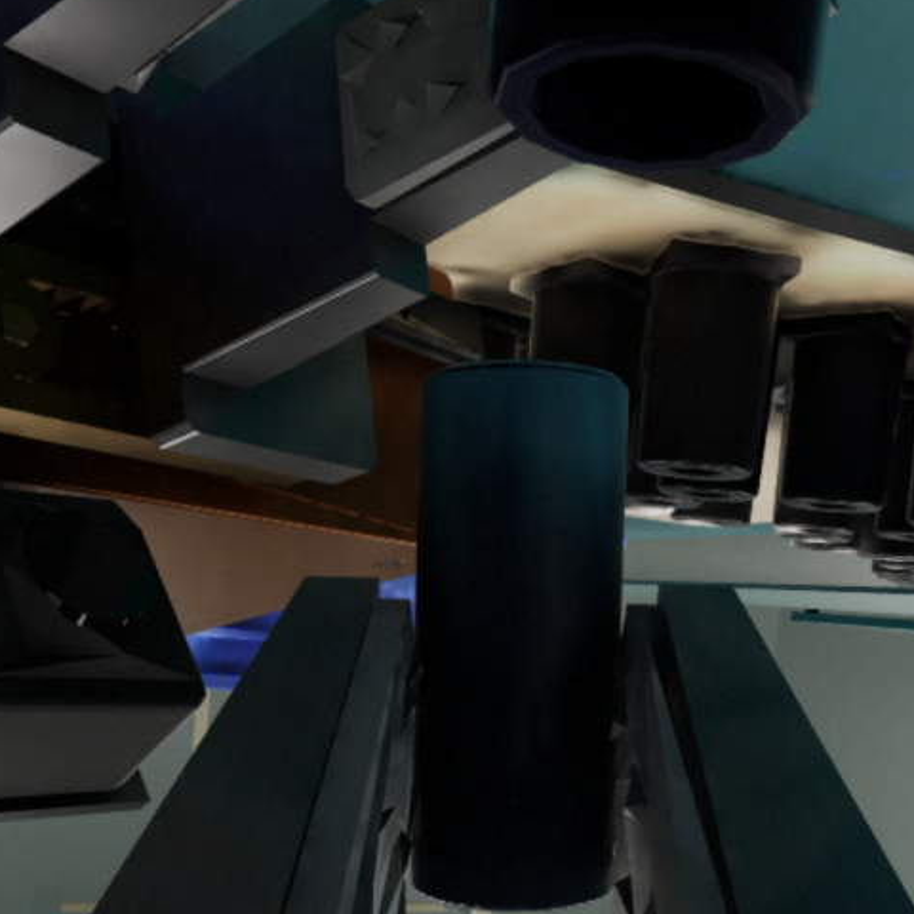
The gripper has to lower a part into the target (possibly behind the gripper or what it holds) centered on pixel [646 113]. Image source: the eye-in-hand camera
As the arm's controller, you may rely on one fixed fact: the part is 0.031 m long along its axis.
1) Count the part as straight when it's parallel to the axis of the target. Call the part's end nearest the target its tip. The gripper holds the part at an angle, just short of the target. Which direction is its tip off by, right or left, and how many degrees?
Left, 4 degrees

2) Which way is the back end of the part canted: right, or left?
It's canted right.

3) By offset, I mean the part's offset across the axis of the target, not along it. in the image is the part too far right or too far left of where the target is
too far left

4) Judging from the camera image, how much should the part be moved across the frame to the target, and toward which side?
5.6 mm toward the right

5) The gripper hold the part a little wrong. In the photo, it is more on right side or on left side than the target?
Left side
